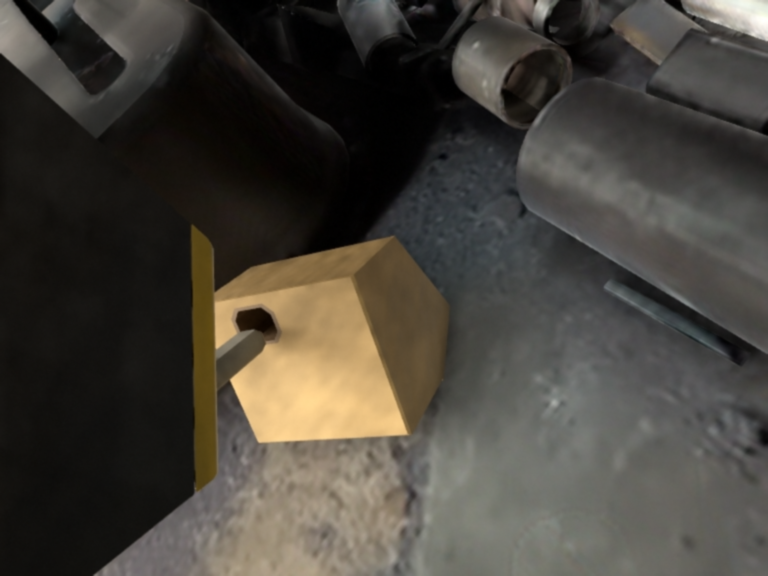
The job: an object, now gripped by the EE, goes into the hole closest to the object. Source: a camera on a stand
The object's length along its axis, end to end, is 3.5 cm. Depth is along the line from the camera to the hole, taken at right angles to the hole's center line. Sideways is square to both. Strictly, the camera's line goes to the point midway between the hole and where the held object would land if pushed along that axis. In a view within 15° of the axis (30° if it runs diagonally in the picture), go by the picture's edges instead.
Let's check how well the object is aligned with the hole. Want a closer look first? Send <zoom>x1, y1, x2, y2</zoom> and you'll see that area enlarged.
<zoom>200, 280, 310, 390</zoom>
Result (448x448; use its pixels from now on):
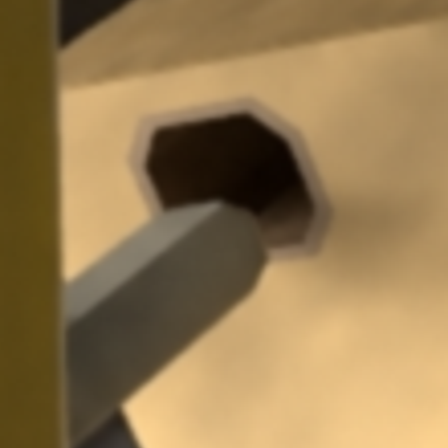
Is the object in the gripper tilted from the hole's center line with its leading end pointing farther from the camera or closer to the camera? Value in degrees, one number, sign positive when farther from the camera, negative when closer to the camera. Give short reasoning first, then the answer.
Leading end at (223, 237)
10 mm back along its center line: (119, 322)
If it were straight, that would be at (119, 328)
The difference has a component of 3.5 px closer to the camera
At about 13.45 px/mm, that's 3.5 / 13.45 = 0.3 mm
Its back end leans asin(0.3 / 10) = 2° that way, so its leading end points farther from the camera
=> 2
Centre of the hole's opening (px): (228, 186)
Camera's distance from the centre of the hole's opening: 14.6 cm
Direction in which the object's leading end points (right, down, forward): [0.37, -0.37, 0.85]
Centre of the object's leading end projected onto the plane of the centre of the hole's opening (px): (248, 216)
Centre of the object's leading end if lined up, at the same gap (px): (203, 207)
